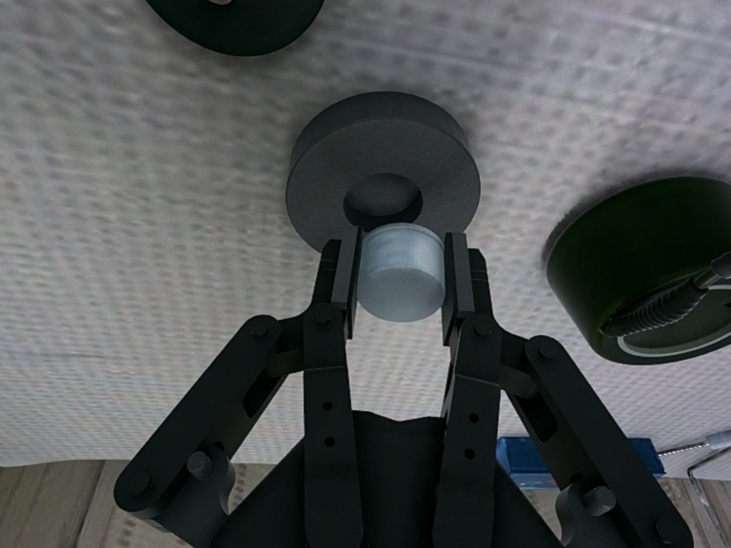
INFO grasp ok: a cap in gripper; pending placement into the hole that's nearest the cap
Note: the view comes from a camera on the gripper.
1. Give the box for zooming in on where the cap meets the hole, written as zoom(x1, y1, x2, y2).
zoom(280, 130, 490, 340)
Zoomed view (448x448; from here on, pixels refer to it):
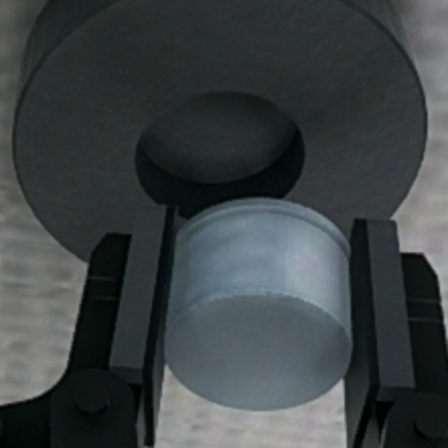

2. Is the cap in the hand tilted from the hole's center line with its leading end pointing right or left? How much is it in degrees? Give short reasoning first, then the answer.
Leading end at (259, 267)
20 mm back along its center line: (256, 351)
If it were straight, that would be at (269, 353)
The difference has a component of 12.7 px left
At about 5.89 px/mm, that's 12.7 / 5.89 = 2.2 mm
Its rear end leans asin(2.2 / 20) = 6° that way, so its leading end points right
Final answer: right, 6°

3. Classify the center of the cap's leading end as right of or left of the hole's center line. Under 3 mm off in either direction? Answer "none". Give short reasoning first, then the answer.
Leading end at (259, 267), hole at (219, 161)
Gap along the axis ≈ 30.0 mm
Pushed straight in, it lands at (247, 159)
Its miss has a component of 27.7 px right
Scale that way ≈ 4.89 px/mm
Offset = 27.7 / 4.89 = 5.7 mm
Final answer: right
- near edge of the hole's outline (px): (211, 91)
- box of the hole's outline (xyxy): [134, 90, 304, 223]
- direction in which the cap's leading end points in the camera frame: [0.08, -0.74, 0.66]
